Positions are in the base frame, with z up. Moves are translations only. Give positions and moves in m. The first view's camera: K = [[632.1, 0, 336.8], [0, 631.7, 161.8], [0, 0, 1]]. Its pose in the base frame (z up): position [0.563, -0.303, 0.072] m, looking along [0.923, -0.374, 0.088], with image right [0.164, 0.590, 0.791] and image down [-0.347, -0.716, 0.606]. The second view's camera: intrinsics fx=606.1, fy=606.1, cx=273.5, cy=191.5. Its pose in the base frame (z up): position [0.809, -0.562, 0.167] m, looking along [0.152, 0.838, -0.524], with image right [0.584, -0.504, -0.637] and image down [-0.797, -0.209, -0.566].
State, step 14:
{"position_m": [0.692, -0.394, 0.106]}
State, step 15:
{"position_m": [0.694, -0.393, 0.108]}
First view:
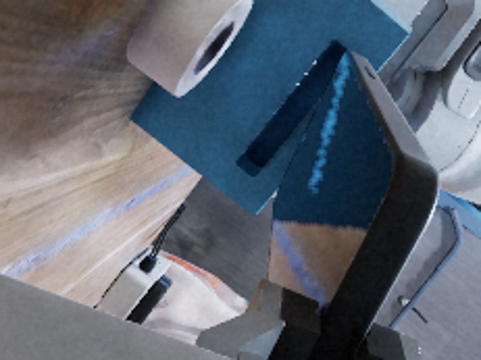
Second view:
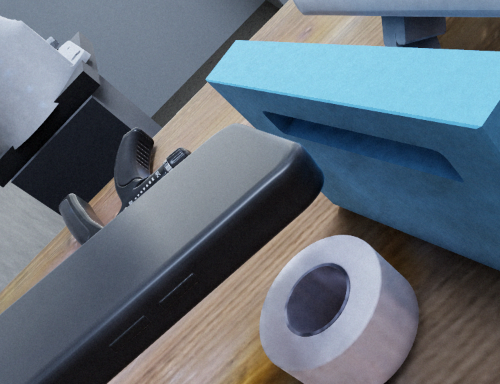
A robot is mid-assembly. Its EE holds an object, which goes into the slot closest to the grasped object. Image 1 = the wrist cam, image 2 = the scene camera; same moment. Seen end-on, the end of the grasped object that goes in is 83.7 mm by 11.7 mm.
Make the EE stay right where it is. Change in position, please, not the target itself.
[0.000, 0.000, 0.000]
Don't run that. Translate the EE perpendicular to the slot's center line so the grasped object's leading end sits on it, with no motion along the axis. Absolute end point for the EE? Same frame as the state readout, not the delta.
[0.694, -0.399, 0.093]
